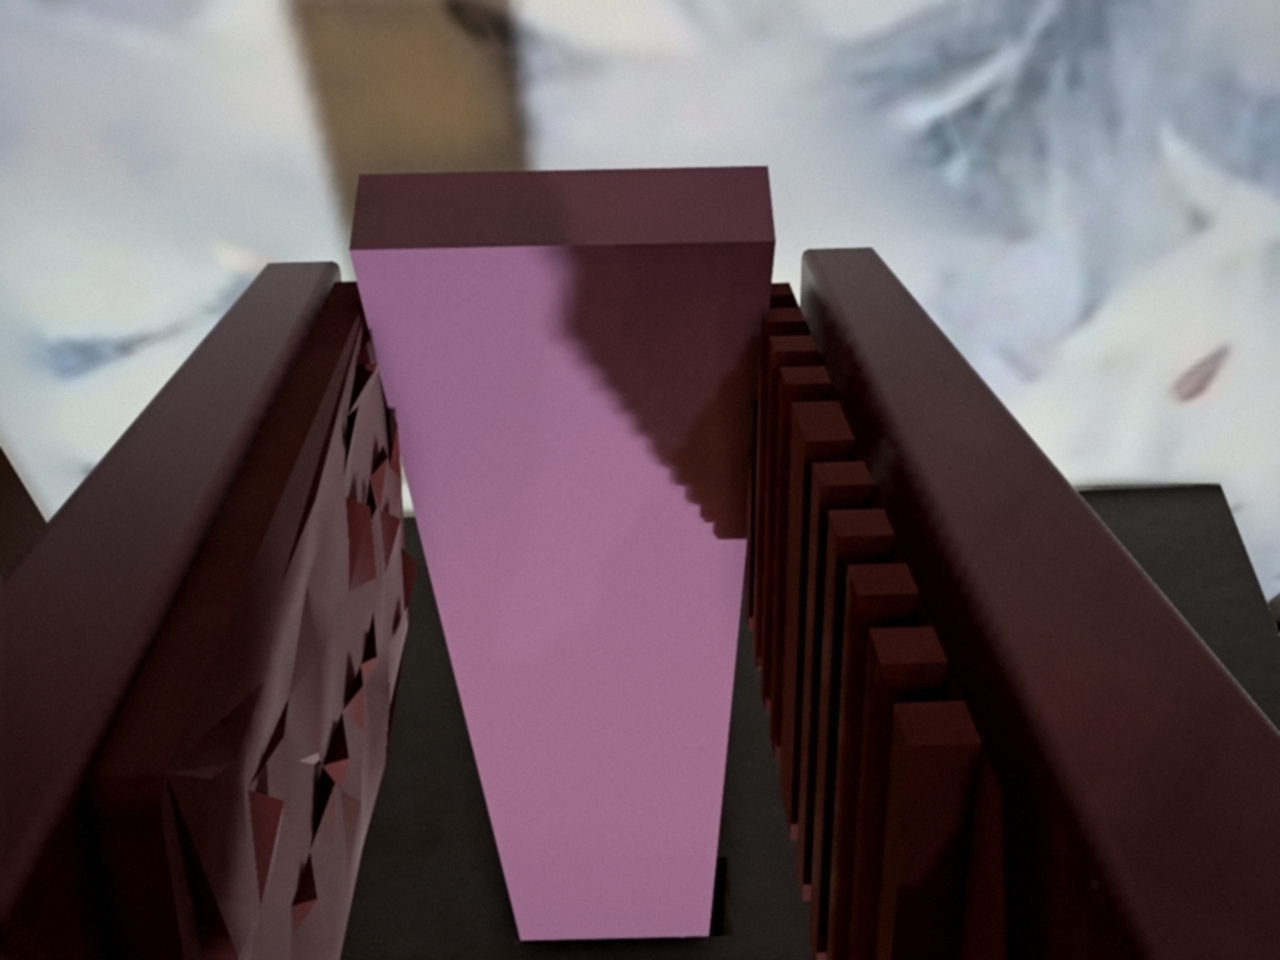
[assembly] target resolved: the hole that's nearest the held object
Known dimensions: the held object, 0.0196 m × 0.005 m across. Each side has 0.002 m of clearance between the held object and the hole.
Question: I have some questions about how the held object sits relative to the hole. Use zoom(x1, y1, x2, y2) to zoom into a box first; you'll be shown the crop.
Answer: zoom(260, 260, 960, 960)
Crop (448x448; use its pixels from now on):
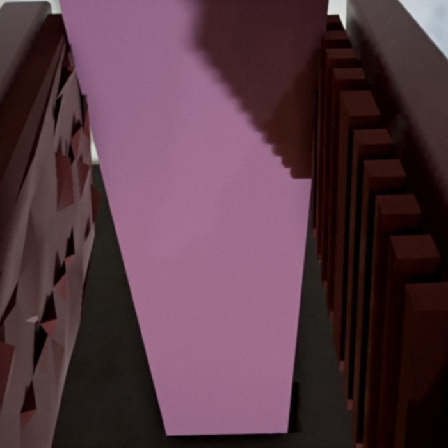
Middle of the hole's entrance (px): (232, 409)
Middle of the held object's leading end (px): (226, 418)
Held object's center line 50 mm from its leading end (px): (217, 282)
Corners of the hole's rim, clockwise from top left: (163, 387), (299, 382), (303, 432), (162, 438)
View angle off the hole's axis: 24°
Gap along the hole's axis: 5.4 mm
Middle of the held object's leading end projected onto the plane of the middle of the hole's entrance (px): (227, 432)
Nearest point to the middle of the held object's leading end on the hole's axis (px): (231, 395)
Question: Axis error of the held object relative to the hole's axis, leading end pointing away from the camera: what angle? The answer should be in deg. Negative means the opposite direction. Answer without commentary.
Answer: 5
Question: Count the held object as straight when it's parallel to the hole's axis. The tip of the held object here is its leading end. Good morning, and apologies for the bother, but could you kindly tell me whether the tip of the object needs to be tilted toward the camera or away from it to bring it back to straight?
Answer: Toward
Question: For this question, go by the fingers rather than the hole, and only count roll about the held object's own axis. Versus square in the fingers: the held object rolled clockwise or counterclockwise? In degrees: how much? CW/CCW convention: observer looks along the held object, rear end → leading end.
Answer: Clockwise, 1°
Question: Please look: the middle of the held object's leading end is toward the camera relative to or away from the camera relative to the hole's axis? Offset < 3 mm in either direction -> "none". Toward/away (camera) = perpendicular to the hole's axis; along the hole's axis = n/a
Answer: Toward
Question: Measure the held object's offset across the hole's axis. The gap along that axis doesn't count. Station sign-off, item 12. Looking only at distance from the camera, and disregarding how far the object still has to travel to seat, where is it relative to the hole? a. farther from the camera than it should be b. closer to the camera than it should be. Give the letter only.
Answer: b
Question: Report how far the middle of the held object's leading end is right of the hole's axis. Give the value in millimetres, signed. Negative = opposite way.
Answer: -1.0
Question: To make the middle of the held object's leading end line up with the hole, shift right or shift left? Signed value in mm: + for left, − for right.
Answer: -1.0
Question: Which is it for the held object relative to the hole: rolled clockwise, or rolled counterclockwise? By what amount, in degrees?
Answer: Clockwise, 1°
